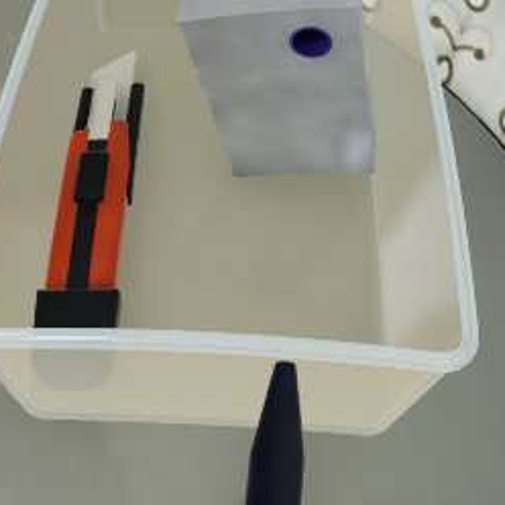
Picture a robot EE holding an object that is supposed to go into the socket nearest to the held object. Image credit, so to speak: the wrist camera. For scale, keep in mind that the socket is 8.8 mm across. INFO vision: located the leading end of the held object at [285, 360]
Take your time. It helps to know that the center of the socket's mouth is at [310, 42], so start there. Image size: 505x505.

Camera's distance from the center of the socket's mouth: 17.6 cm

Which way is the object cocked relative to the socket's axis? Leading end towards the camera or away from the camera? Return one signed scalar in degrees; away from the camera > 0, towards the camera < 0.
-1
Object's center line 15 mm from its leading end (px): [279, 437]
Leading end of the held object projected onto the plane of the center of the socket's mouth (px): [309, 54]

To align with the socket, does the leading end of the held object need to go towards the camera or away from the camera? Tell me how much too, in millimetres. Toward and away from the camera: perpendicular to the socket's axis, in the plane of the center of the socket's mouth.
4.1 mm towards

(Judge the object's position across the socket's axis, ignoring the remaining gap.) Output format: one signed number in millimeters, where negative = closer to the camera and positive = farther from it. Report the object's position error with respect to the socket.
4.1
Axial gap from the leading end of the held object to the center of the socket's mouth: 87.4 mm
